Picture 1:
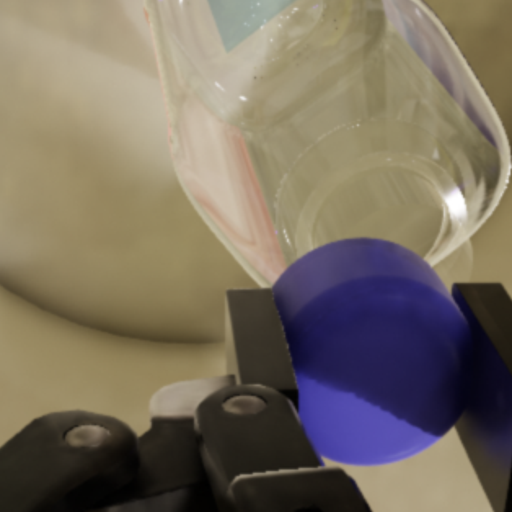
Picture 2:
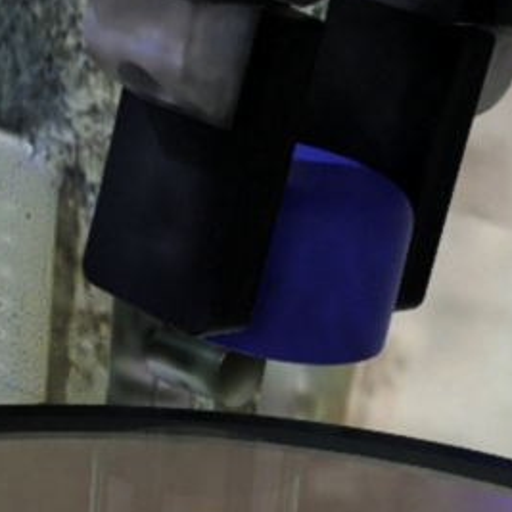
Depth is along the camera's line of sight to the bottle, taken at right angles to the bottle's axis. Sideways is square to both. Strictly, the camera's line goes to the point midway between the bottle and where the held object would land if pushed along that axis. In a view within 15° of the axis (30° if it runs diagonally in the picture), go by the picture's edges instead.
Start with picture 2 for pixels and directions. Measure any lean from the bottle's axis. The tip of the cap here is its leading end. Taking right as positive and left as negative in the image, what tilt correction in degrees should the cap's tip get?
8°
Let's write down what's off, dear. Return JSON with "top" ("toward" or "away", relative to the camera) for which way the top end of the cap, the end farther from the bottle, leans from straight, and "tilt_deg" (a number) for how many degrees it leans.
{"top": "toward", "tilt_deg": 4}
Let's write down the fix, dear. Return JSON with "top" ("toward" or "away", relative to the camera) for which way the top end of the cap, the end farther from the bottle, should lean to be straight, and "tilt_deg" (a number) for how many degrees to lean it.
{"top": "away", "tilt_deg": 4}
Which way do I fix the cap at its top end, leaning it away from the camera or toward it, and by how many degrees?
Away from the camera, 4°
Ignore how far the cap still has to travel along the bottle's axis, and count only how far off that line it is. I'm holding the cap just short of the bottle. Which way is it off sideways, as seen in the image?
Right.
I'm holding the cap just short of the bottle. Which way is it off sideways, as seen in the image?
Right.
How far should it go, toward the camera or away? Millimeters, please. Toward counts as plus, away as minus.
+9 mm
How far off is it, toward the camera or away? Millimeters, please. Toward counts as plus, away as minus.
-9 mm
